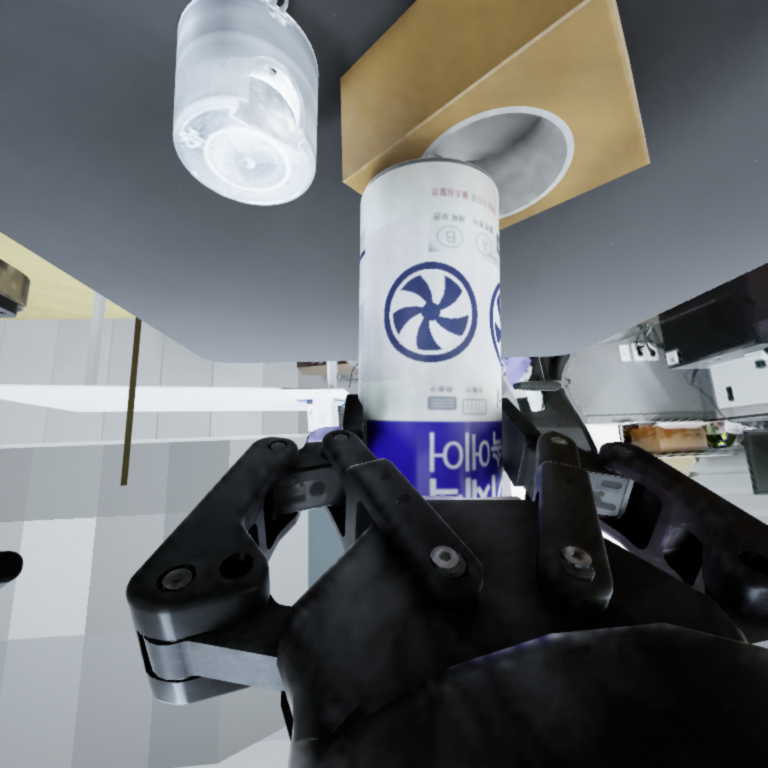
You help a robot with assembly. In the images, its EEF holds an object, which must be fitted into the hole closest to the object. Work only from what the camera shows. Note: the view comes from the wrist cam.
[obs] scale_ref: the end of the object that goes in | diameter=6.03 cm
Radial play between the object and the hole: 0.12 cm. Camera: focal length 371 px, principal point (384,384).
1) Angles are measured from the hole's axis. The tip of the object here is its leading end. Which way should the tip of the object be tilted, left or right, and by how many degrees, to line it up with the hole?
Left, 4 degrees
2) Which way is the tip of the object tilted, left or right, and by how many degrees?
Right, 4 degrees
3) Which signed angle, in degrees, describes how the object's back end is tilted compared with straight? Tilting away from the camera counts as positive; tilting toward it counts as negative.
+6°
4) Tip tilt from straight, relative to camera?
6° toward the camera.
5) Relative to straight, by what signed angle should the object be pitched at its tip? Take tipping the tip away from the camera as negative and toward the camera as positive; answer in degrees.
-6°
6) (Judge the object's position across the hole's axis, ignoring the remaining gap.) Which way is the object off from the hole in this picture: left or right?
left
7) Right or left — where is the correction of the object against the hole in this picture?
Right
